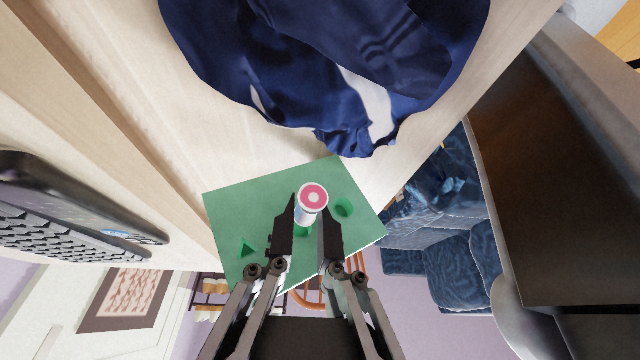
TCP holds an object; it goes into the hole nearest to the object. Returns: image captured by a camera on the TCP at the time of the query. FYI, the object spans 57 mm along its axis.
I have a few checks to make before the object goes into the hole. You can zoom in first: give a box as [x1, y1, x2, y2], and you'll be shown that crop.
[270, 160, 380, 270]
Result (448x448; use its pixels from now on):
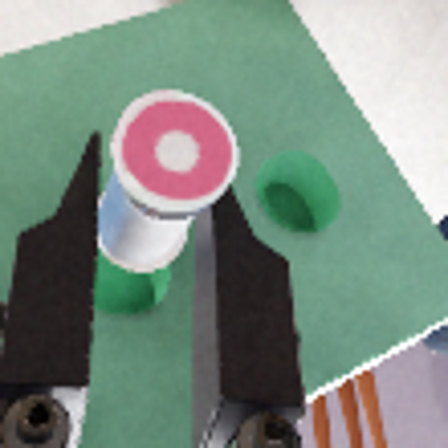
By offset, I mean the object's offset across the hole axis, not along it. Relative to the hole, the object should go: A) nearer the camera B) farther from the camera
A
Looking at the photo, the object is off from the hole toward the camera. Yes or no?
No
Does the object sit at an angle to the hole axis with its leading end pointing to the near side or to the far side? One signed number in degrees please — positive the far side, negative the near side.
8
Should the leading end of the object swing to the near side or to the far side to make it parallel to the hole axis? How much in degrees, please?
8° to the near side
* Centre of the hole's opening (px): [121, 266]
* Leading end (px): [138, 227]
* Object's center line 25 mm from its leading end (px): [155, 195]
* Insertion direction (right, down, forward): [-0.22, 0.52, 0.82]
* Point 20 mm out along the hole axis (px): [135, 235]
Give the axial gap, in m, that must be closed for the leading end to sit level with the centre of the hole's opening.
Can't tell exactly from this far: probably 0.0130 to 0.0350 m. A closer look would help.
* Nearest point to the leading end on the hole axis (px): [134, 237]
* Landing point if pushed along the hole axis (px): [125, 257]
